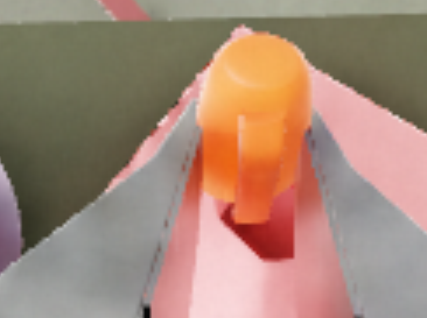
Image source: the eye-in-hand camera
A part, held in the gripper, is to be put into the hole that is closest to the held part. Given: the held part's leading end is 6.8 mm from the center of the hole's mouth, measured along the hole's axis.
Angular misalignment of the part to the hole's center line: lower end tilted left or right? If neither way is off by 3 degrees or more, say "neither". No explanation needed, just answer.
left
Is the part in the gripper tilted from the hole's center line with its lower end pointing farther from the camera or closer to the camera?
farther
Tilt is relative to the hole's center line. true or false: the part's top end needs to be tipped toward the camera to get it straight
false
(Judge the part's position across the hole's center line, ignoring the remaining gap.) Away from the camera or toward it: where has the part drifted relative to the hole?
Away from it
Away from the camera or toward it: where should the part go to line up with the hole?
Toward it
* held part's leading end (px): (247, 171)
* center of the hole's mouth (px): (273, 203)
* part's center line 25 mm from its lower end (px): (253, 125)
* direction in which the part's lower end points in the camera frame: [-0.07, 0.43, 0.90]
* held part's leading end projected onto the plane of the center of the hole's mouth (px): (248, 182)
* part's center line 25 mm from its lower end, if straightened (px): (242, 121)
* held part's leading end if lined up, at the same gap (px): (273, 192)
